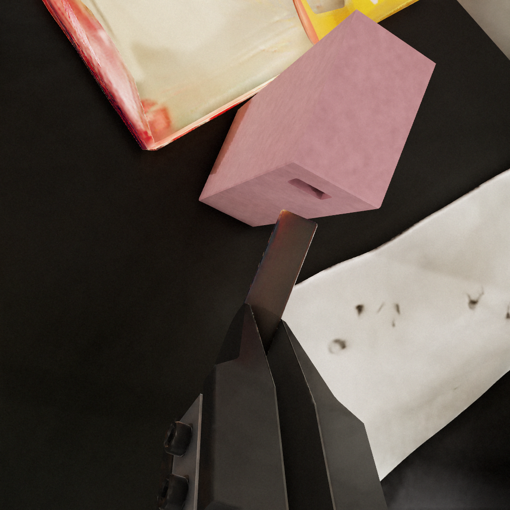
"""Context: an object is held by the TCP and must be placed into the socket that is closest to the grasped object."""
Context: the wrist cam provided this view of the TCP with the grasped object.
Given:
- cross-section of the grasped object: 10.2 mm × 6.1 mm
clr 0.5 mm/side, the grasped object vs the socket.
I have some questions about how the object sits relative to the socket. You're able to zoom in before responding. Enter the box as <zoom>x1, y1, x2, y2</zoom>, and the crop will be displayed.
<zoom>200, 120, 450, 370</zoom>
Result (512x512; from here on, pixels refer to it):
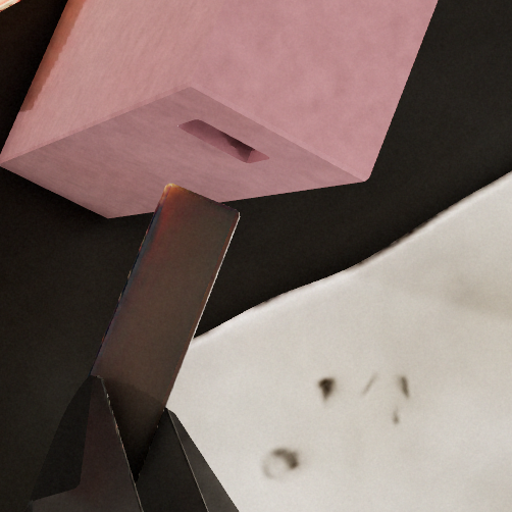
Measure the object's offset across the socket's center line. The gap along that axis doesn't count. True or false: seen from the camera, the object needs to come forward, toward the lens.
True
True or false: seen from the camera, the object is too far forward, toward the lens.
False
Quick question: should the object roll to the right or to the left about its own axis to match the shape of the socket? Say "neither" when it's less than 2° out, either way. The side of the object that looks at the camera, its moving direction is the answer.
right
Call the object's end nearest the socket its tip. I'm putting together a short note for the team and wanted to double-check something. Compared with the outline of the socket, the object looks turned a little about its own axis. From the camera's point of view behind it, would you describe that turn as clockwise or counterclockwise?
Counterclockwise
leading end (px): x=201, y=201
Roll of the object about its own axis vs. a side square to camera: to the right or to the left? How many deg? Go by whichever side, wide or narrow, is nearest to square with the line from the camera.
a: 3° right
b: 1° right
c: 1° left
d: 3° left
a
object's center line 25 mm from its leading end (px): x=130, y=381
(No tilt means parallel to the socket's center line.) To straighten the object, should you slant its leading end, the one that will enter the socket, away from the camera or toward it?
toward
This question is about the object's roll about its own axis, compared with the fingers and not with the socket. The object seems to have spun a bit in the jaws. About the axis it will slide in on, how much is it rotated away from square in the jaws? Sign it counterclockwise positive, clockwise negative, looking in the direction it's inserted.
19°
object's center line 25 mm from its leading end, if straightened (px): x=127, y=382
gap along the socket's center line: 7.5 mm
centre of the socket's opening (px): x=223, y=142
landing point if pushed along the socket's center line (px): x=223, y=149
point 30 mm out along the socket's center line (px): x=133, y=362
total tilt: 7°
